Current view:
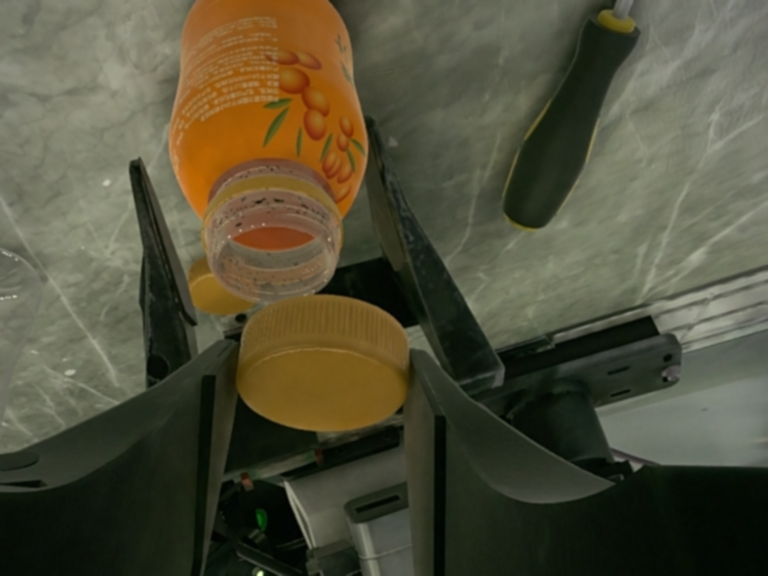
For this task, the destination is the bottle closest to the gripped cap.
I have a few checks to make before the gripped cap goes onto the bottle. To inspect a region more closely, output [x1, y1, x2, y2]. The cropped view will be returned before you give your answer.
[80, 110, 480, 510]
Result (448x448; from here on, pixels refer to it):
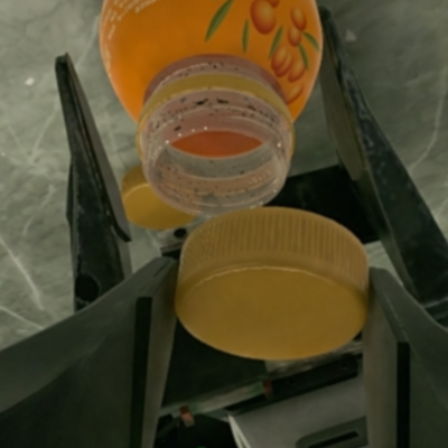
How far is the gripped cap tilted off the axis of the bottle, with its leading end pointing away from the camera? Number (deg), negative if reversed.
1.3
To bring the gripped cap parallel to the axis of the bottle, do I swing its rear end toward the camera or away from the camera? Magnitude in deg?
away, 1.3°
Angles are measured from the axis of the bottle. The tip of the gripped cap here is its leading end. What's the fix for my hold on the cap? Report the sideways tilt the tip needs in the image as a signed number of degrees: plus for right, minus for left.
-7.9°
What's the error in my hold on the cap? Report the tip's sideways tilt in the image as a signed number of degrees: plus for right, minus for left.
7.9°
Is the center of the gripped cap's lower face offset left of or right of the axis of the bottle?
right
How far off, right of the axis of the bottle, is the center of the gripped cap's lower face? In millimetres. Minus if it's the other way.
11.9
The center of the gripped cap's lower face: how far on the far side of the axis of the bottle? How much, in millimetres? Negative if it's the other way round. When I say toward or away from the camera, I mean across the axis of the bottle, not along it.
-4.9
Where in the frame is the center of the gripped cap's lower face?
(275, 265)
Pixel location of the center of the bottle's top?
(218, 175)
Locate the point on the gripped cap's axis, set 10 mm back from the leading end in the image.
(272, 305)
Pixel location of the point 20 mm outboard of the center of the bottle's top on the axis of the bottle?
(220, 240)
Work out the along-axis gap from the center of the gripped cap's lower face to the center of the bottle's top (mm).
31.3 mm
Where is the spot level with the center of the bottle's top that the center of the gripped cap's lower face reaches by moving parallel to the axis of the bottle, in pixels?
(266, 159)
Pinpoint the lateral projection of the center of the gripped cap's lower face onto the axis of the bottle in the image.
(221, 282)
